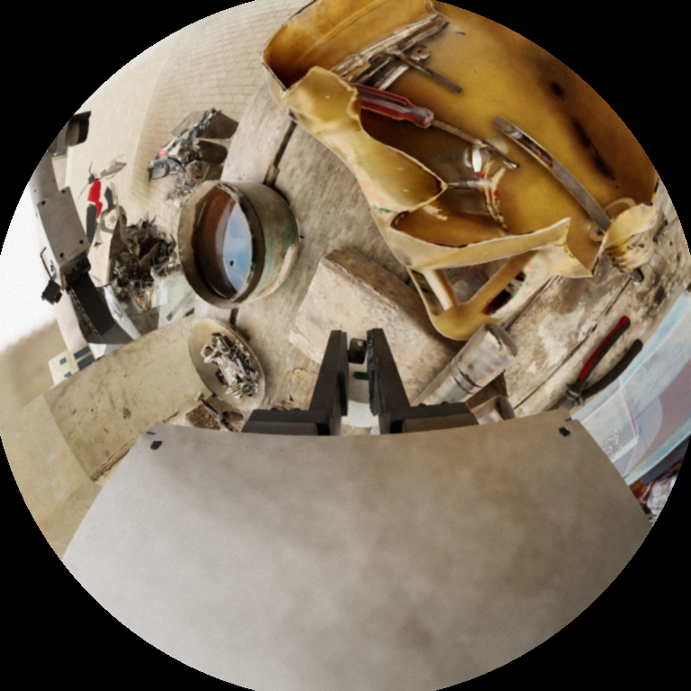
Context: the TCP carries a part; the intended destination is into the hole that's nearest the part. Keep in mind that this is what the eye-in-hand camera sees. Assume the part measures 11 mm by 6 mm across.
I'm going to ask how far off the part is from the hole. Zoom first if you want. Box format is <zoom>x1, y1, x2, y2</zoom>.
<zoom>300, 310, 400, 410</zoom>
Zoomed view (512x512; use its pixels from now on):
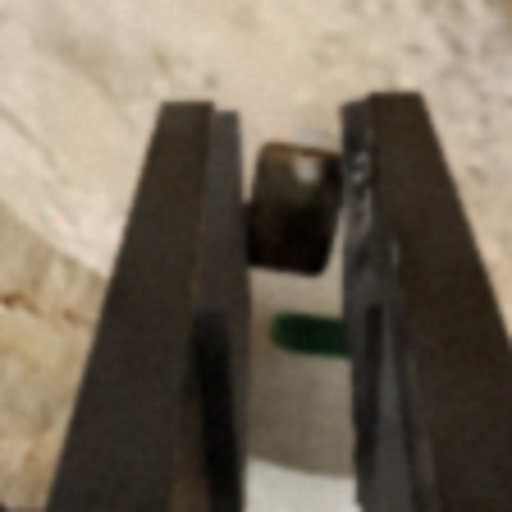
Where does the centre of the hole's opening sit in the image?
(325, 336)
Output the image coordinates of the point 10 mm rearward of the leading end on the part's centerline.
(297, 195)
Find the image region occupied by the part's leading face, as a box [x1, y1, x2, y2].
[238, 249, 324, 283]
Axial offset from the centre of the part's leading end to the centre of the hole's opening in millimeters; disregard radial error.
11 mm
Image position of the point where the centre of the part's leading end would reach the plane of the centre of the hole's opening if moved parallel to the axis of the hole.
(268, 336)
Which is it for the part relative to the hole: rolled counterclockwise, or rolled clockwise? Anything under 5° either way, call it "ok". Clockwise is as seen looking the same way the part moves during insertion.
ok
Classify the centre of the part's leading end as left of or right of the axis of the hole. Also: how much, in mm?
7 mm left
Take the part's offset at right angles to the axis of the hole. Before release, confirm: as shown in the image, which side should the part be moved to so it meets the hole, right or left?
Right
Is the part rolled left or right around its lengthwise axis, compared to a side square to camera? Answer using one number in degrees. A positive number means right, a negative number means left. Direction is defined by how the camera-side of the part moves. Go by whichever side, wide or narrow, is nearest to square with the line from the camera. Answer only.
7
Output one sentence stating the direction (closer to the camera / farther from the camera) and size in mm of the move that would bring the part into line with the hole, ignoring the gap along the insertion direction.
Move it 2 mm farther from the camera.
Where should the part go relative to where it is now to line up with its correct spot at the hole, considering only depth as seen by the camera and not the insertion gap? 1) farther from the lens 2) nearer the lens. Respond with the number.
1
